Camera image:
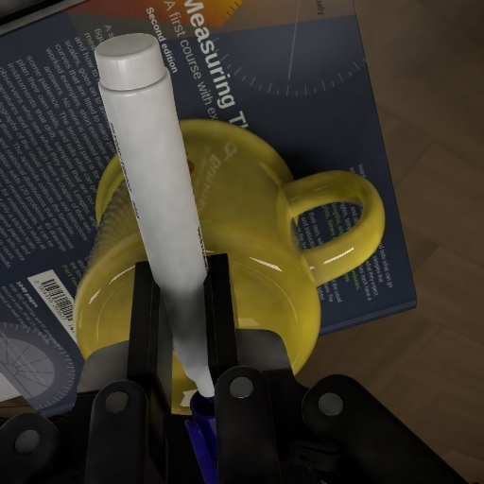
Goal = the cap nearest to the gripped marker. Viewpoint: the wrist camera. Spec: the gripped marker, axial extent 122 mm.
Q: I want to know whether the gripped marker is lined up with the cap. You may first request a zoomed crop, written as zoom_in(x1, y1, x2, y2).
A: zoom_in(150, 310, 310, 470)
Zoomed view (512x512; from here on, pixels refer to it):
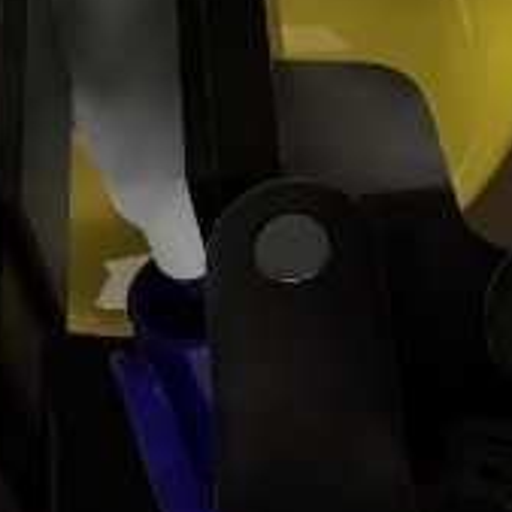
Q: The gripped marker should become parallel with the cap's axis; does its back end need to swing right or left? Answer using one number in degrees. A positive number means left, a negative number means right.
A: 0.1
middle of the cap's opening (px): (195,291)
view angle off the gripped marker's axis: 34.5°
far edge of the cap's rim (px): (184,247)
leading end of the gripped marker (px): (198,290)
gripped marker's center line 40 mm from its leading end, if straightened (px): (128,2)
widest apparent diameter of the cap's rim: 120 px
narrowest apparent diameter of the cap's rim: 91 px
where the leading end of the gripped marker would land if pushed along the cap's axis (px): (210,338)
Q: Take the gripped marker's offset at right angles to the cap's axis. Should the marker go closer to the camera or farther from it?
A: Farther
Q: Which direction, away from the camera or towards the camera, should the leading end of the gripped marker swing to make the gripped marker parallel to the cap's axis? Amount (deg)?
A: towards, 7.5°
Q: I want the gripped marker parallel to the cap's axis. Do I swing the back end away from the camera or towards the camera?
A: away
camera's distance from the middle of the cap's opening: 20.3 cm
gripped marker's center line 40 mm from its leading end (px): (138,40)
